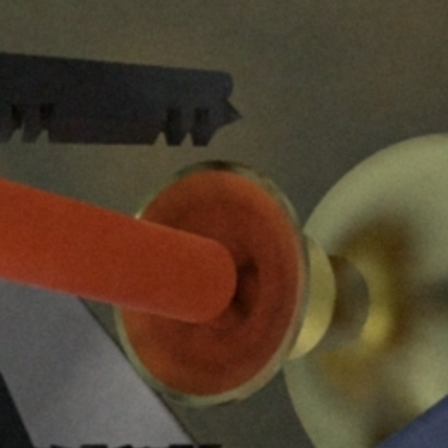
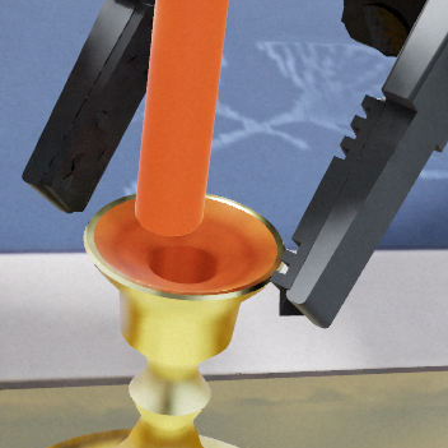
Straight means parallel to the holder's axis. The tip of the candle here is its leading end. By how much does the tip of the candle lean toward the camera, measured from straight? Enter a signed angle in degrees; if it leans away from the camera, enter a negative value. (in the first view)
-2°

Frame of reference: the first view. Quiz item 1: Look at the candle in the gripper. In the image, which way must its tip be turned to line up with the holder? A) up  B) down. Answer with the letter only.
A

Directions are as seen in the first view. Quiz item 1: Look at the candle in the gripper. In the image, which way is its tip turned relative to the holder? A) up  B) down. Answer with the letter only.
B

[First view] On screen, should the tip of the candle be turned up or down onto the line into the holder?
up

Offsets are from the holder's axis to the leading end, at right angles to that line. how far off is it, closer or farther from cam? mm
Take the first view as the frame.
closer, 5 mm
